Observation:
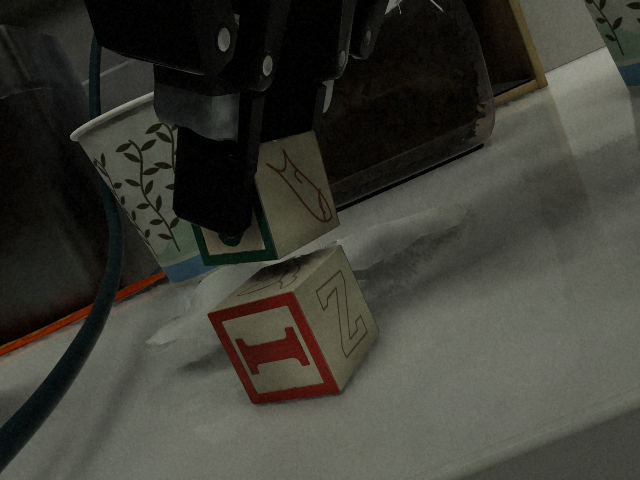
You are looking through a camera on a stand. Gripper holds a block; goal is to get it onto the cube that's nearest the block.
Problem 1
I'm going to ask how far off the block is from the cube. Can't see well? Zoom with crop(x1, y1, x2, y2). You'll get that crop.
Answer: crop(160, 110, 410, 360)
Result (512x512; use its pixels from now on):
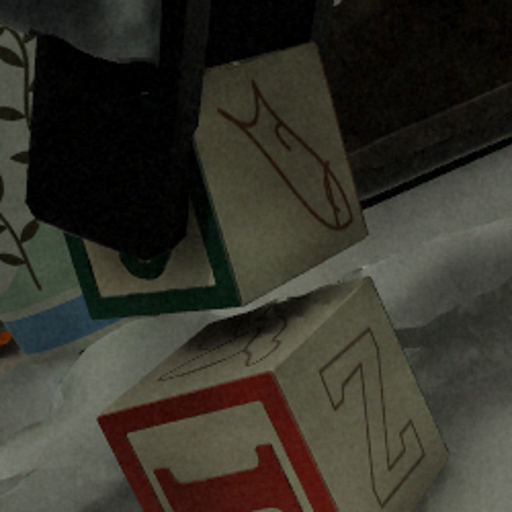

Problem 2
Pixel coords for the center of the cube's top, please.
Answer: [236, 342]

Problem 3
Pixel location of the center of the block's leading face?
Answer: [232, 278]

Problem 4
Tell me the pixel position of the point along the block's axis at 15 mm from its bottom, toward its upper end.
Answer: [203, 179]

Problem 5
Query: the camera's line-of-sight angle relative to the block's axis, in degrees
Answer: 79.0

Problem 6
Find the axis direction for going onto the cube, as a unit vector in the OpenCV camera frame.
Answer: [0.41, 0.89, 0.20]

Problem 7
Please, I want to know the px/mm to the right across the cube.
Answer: 7.4

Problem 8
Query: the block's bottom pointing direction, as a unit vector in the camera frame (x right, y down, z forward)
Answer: [0.26, 0.94, 0.20]

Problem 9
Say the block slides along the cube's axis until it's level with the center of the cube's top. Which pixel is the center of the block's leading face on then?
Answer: [249, 314]

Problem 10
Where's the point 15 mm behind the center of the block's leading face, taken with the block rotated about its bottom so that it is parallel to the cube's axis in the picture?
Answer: [188, 185]

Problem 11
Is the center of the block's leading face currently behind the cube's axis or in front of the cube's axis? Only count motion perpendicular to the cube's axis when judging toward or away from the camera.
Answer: behind

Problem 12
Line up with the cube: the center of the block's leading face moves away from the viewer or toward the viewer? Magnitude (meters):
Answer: 0.0133 m toward

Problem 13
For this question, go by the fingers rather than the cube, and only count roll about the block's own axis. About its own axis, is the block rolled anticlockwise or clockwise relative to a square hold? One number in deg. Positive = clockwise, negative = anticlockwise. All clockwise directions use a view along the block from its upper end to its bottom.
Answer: 9.7

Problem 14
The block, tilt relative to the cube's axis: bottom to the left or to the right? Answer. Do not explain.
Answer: left

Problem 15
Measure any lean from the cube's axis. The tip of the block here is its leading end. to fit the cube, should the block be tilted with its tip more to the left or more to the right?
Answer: right

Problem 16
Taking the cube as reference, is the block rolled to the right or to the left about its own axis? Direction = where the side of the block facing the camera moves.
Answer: left
